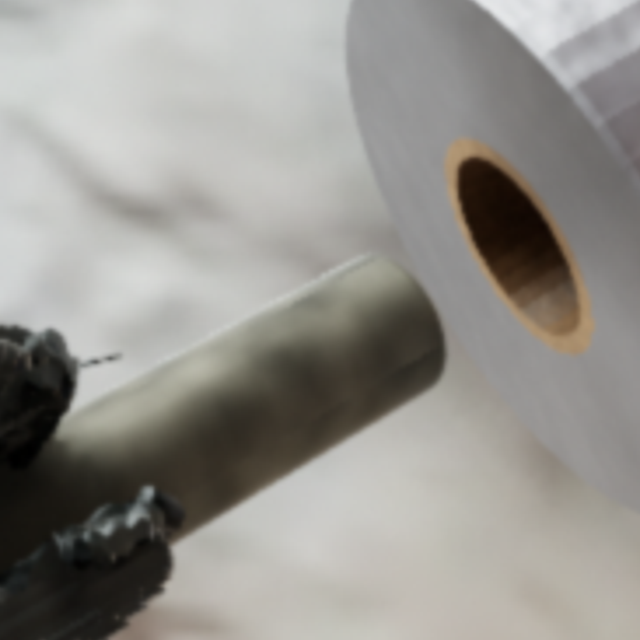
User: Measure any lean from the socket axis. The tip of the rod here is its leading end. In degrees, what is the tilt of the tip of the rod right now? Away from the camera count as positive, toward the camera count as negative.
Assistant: +14.0°
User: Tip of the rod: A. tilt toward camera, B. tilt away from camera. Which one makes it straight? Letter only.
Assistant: A
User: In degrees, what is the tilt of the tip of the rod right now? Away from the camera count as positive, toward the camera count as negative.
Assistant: +14.0°
